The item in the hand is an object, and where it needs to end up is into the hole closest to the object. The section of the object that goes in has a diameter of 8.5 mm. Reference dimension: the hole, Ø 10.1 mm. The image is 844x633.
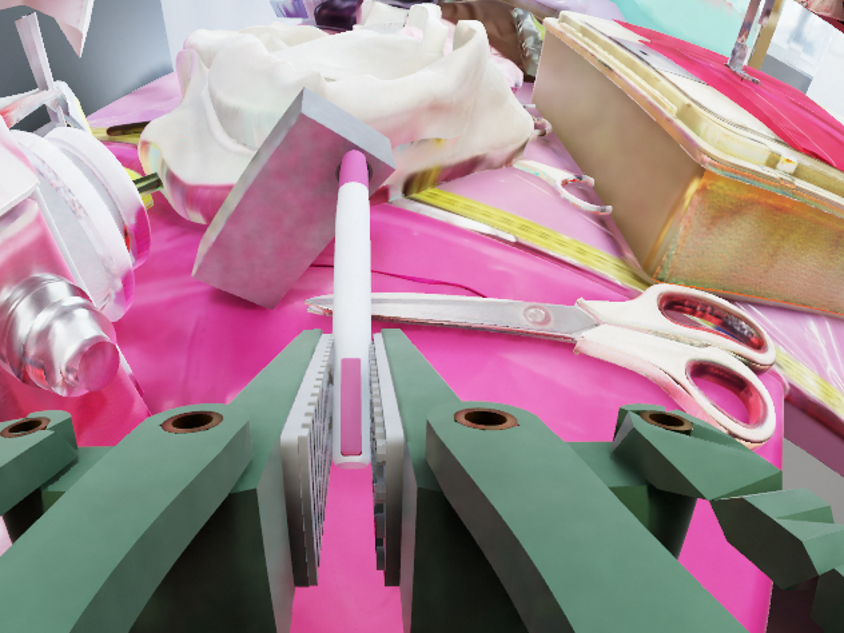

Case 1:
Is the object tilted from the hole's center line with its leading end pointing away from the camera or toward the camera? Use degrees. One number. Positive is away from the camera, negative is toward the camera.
-13.6
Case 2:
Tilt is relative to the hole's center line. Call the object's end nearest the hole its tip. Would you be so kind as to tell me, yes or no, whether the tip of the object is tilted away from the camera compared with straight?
No
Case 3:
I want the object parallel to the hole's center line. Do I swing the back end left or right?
Right
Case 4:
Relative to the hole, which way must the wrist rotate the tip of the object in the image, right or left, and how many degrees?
Left, 4.4 degrees
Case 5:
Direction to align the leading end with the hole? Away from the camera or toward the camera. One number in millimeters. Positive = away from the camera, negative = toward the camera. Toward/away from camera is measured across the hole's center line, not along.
7.1
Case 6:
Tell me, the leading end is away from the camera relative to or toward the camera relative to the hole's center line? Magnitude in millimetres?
Toward, 7.1 mm
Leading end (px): (354, 154)
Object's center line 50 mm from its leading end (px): (352, 285)
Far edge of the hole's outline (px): (355, 186)
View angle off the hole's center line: 29.2°
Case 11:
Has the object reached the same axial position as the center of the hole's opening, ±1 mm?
Yes
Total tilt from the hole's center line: 14.2°
